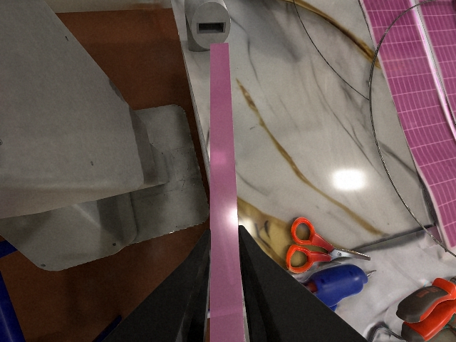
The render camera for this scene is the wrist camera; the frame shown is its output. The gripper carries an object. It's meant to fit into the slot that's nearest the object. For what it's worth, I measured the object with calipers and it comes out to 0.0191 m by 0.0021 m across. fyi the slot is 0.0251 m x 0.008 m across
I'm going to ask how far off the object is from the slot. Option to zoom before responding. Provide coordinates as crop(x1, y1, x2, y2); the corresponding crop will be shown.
crop(180, 0, 280, 100)
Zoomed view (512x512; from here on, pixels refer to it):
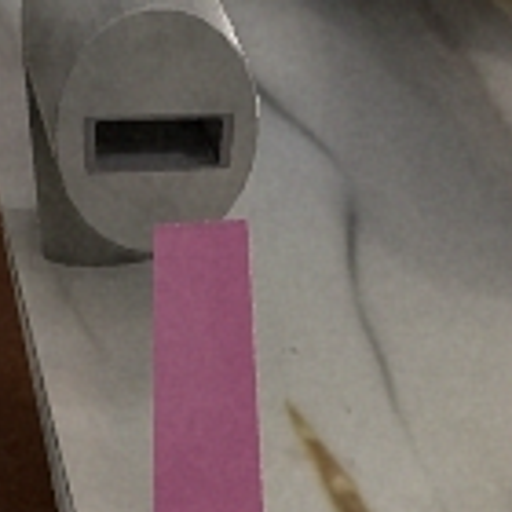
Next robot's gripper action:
Tilt the object's rear end 12 deg right and 5 deg farther from the camera, pivoting on its leading end. Turn it 8 deg clockwise, as seen from its rear end. Shift the object 10.7 mm closer to the camera. Then slide it straight in.
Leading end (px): (201, 225)
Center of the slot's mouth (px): (159, 143)
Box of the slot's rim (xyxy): [94, 117, 223, 169]
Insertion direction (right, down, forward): [-0.26, -0.91, 0.32]
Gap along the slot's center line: 10.3 mm
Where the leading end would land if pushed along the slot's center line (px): (188, 192)
